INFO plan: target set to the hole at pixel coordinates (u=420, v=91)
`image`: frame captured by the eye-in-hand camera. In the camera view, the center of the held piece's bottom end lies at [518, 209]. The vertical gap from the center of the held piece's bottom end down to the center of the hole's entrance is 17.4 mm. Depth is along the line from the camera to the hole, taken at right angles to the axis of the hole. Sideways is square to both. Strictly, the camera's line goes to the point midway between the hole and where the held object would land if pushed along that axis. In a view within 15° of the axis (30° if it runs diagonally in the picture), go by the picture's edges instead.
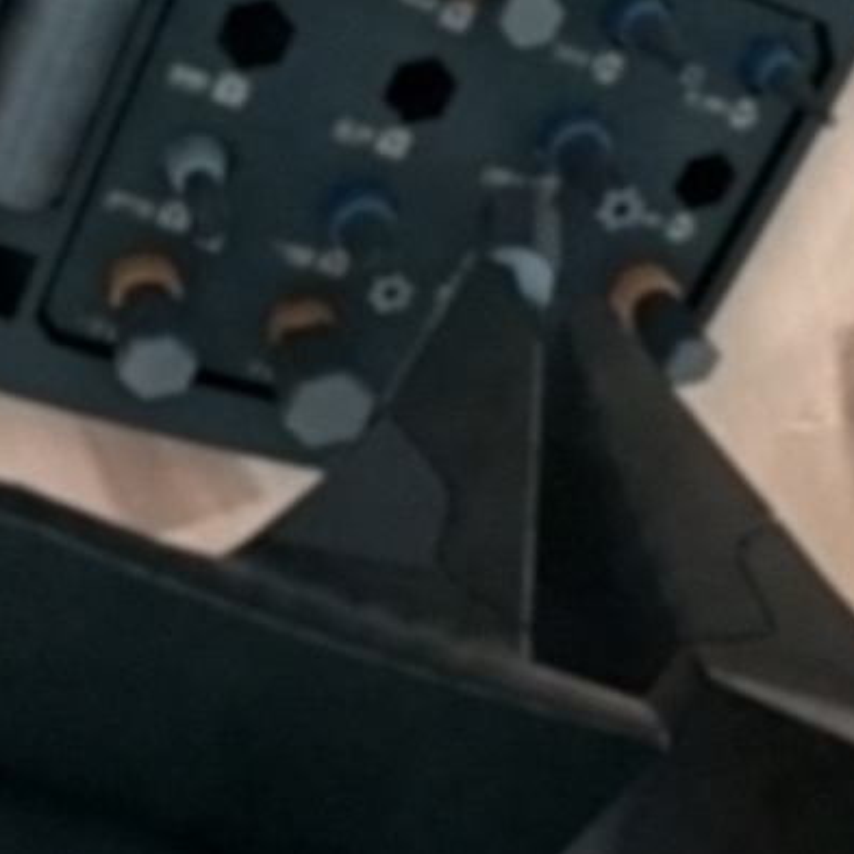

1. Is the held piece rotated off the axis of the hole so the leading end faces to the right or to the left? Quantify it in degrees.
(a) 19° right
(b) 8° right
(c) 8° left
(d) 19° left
a
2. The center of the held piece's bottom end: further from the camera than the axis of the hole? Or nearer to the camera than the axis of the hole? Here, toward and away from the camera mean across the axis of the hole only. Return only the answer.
further
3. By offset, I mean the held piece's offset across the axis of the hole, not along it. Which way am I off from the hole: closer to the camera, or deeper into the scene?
Deeper into the scene.
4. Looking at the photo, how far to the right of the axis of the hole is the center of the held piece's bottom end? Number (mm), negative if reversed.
2.3
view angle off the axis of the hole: 30°
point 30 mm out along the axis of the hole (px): [511, 249]
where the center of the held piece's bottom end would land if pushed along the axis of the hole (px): [465, 123]
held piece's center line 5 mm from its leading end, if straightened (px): [535, 237]
